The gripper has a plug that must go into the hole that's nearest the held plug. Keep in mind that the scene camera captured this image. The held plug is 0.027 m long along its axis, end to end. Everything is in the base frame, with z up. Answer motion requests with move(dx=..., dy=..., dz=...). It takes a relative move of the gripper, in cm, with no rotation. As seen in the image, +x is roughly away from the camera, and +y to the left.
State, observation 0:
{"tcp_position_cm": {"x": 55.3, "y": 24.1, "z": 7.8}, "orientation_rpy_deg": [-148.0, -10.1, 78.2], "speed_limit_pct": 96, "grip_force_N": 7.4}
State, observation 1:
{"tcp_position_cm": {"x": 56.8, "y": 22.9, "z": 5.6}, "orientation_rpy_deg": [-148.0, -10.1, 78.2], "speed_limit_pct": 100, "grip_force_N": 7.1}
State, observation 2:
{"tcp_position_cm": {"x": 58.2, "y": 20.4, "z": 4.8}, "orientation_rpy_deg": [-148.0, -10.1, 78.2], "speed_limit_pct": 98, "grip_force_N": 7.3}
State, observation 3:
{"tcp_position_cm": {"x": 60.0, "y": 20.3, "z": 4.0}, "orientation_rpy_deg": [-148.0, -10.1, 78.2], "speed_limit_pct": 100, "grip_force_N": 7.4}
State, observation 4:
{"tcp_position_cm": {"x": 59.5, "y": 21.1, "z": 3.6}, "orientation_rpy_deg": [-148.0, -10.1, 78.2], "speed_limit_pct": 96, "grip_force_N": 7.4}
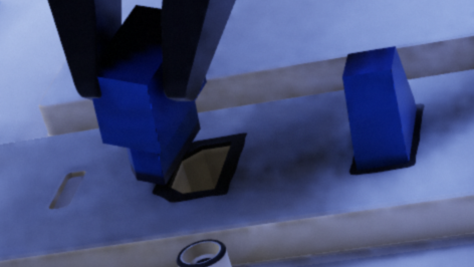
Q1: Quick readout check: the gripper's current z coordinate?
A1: 3.6 cm
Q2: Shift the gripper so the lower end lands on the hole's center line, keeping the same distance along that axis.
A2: move(dx=-0.2, dy=-0.6, dz=0.0)
